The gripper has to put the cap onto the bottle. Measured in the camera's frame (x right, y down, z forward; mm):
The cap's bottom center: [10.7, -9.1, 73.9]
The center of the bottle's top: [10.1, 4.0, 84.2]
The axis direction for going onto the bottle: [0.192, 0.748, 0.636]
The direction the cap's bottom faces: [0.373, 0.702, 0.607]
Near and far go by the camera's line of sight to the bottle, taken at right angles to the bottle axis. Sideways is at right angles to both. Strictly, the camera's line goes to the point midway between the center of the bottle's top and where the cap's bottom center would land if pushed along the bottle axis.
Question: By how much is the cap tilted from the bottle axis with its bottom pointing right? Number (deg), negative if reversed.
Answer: 11
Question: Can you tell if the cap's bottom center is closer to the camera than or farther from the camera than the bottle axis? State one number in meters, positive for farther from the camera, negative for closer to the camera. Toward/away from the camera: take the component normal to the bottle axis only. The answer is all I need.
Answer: 0.0007
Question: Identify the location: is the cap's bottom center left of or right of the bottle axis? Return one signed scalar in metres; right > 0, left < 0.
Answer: 0.0038
